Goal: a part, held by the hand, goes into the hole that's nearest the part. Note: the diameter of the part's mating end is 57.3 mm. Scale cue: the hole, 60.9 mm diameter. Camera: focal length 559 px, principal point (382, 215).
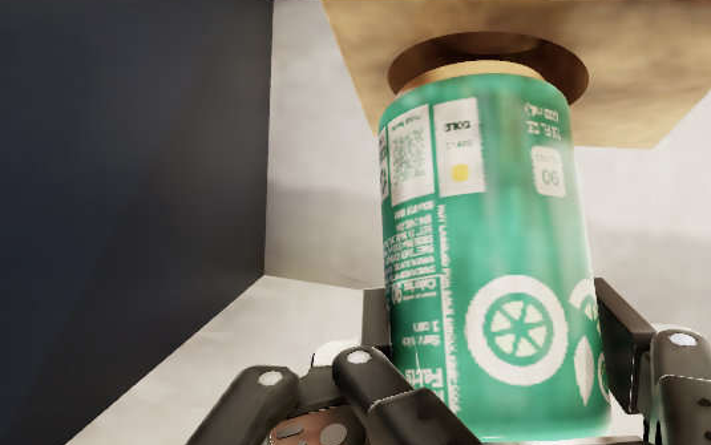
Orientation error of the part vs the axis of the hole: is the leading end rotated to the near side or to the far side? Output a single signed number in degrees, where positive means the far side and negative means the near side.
+1
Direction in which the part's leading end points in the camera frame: [-0.04, -0.97, 0.26]
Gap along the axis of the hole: 4.6 mm
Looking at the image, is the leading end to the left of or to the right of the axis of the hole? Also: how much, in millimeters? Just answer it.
4.6 mm left
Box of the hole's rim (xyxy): [387, 31, 588, 123]
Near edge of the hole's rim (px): (489, 31)
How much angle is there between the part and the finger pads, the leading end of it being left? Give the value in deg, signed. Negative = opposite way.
-1
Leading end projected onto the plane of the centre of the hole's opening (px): (469, 84)
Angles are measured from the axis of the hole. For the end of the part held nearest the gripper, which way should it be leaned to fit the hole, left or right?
left
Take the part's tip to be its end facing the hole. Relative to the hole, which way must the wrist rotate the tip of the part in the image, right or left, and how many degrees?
Right, 8 degrees
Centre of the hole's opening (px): (484, 85)
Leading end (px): (468, 98)
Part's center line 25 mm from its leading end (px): (475, 174)
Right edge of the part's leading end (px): (546, 90)
